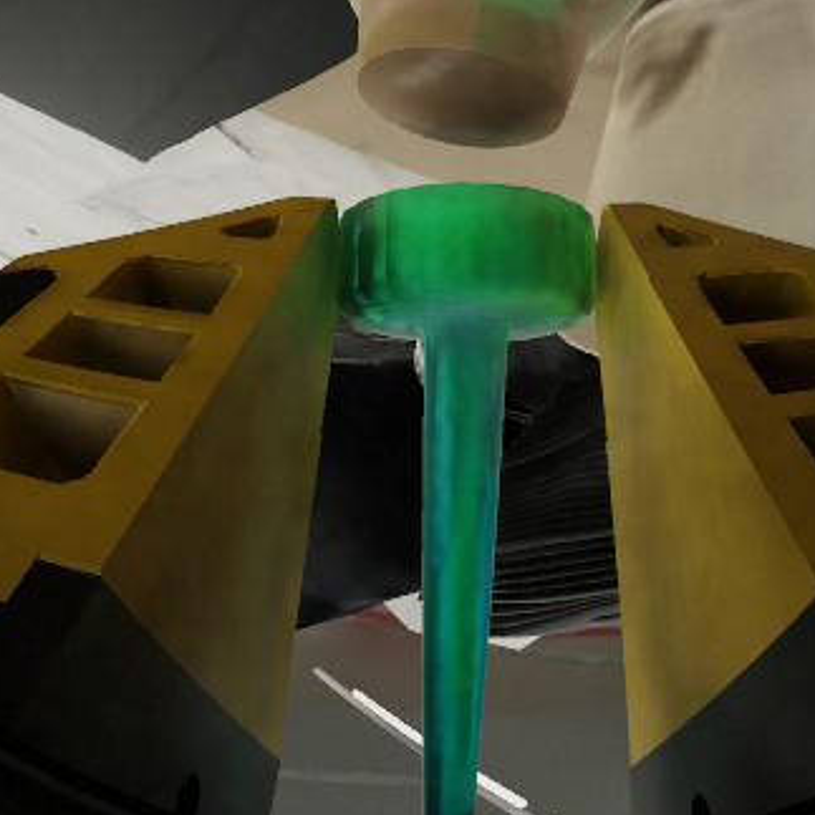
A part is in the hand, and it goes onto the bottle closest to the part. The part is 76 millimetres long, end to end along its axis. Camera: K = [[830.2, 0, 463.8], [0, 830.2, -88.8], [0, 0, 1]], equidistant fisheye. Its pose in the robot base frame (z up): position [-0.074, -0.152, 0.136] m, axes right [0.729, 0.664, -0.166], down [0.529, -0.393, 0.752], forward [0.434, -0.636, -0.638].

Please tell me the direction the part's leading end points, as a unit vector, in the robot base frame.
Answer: [-0.12, -0.12, -0.99]
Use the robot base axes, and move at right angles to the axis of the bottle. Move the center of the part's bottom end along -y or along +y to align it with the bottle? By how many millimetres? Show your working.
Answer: Move right ≈ -3.5 mm, along [0.78, 0.62, 0.00]
Move farther from the camera ≈ -15.1 mm, along [0.62, -0.78, 0.00]
y: -3.5 × 0.62 + -15.1 × -0.78 = 9.6 mm
Final answer: 9.6 mm +y
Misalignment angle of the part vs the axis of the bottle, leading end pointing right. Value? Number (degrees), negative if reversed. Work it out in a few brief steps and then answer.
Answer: Leading end at [466, 226]
50 mm back along its center line: [467, 629]
If it were straight, that would be at [390, 621]
The difference has a component of 76.8 px right
At about 9.26 px/mm, that's 76.8 / 9.26 = 8.3 mm
Its rear end leans asin(8.3 / 50) = 10° that way, so its leading end points left
Final answer: -10
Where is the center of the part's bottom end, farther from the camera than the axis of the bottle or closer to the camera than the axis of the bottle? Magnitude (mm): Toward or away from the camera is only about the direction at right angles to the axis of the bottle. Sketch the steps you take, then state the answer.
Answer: Leading end at [466, 226], bottle at [459, 103]
Gap along the axis ≈ 9.4 mm
Pushed straight on, it lands at [478, 159]
Its miss has a component of 51.4 px farther from the camera
Scale that way ≈ 3.39 px/mm
Offset = 51.4 / 3.39 = 15.2 mm
Final answer: 15.2 mm farther
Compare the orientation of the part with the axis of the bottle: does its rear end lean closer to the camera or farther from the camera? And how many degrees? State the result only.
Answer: 1 deg closer
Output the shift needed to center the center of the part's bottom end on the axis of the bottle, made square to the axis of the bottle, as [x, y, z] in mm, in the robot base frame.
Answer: [-12.1, 9.7, 0.0]
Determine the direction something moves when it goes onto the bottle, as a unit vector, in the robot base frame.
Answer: [0.00, 0.00, -1.00]
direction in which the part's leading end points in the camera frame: [0.00, -0.76, 0.65]
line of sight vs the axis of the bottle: 63 deg
